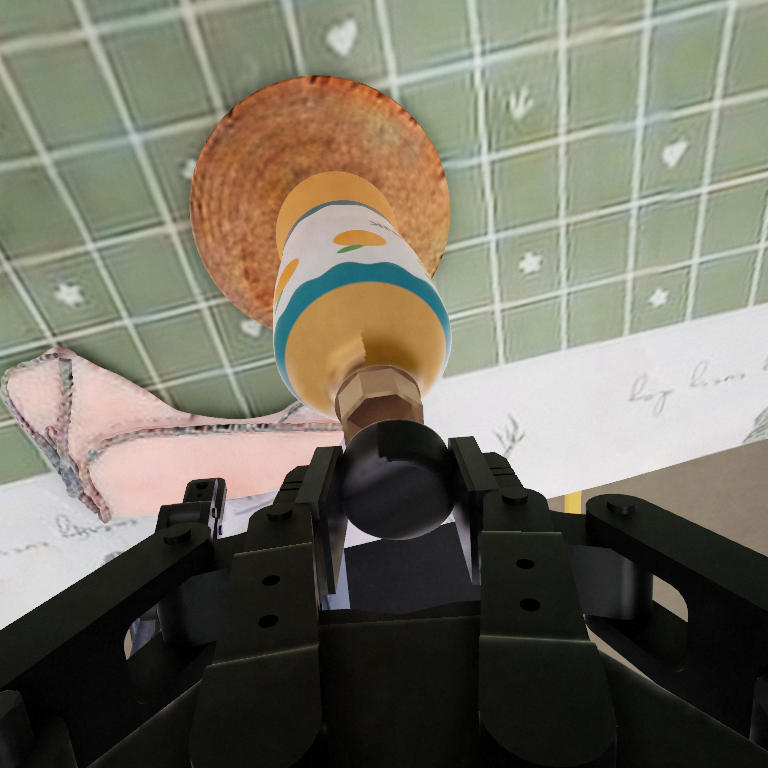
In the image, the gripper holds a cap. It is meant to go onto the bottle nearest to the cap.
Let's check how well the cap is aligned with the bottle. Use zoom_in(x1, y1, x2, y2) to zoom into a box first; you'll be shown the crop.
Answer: zoom_in(320, 350, 490, 520)
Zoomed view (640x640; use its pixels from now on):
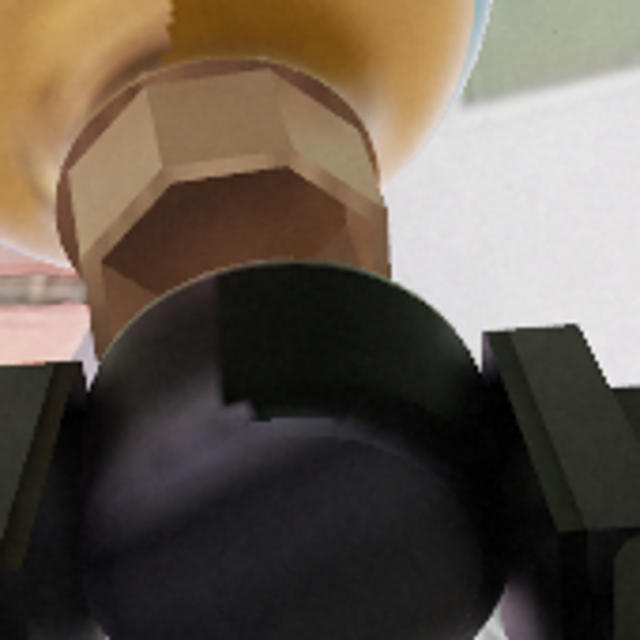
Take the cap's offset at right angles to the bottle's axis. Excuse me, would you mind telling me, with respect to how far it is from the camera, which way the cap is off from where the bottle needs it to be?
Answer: Too far from the camera
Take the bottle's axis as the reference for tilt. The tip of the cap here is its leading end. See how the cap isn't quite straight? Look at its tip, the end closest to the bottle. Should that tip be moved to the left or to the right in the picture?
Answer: Left
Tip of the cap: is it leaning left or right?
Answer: Right.
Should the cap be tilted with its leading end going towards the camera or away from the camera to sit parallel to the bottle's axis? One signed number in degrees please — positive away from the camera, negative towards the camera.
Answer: -2
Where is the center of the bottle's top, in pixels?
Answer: (238, 287)
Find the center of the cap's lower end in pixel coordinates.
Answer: (284, 409)
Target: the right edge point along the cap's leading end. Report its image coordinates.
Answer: (480, 374)
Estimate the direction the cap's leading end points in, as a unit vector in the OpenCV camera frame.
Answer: [-0.03, -0.52, 0.85]
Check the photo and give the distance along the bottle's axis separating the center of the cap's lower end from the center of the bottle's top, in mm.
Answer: 5.4
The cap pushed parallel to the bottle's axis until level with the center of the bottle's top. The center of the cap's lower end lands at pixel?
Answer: (273, 364)
